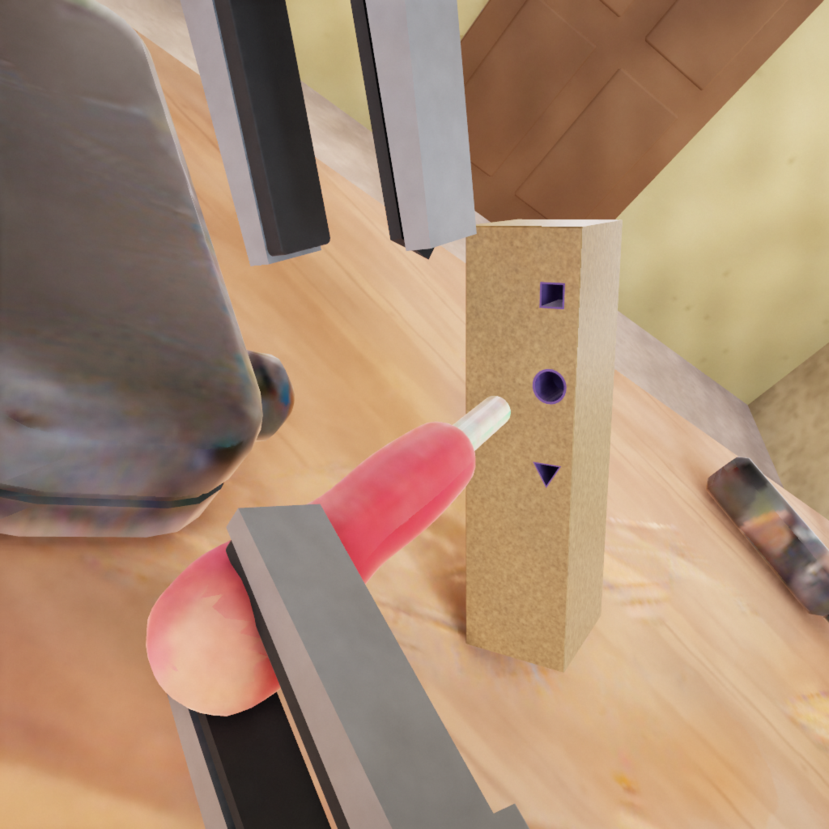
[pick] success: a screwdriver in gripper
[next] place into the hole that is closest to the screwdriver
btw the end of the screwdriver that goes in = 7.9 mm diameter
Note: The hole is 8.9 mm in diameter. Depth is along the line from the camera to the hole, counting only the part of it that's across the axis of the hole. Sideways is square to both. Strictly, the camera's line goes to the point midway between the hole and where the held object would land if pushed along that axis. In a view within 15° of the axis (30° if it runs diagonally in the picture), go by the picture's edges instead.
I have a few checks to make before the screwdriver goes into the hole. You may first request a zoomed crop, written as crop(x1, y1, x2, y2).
crop(430, 320, 620, 510)
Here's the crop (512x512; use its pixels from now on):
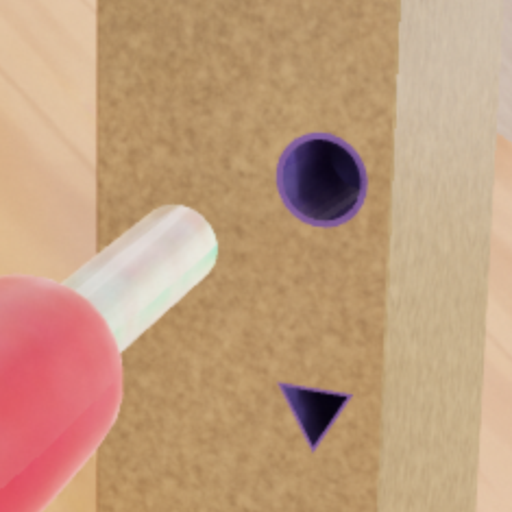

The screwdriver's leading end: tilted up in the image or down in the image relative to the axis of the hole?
up

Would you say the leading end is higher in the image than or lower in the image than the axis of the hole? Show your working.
Leading end at (178, 243), hole at (321, 180)
Gap along the axis ≈ 34.7 mm
Pushed straight in, it lands at (312, 162)
Its miss has a component of 19.5 px up in the image
Scale that way ≈ 9.39 px/mm
Offset = 19.5 / 9.39 = 2.1 mm
Final answer: higher

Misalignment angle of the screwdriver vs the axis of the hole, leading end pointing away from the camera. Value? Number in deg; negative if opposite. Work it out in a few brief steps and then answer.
If it were straight, the screwdriver would be seen about 29° from end-on
It's seen about 27° from end-on
Its tail end leans 29 - 27 = 2° toward the camera, so its leading end points away from the camera
Final answer: 2
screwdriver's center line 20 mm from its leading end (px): (95, 312)
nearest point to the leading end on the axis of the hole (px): (188, 263)
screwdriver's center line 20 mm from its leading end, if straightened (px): (82, 302)
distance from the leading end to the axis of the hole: 2.1 mm
